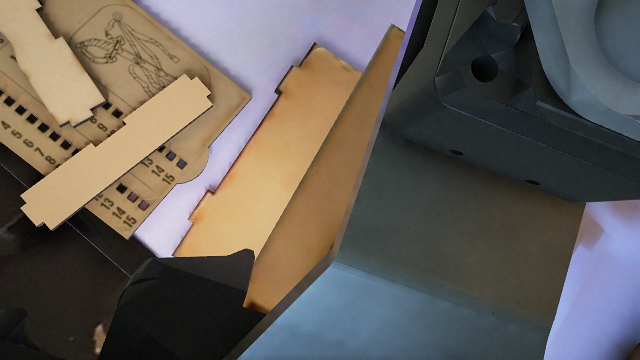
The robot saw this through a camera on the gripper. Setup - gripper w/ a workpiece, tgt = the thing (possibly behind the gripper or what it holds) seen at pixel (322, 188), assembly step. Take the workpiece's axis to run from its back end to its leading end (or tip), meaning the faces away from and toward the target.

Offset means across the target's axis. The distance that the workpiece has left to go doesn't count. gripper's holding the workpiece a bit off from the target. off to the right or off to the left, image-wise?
to the left
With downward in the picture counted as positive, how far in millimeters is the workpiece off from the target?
+2.4 mm
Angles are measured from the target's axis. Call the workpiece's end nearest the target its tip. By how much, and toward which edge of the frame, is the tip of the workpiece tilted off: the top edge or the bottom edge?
5° toward the bottom edge
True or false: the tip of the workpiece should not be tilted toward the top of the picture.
False
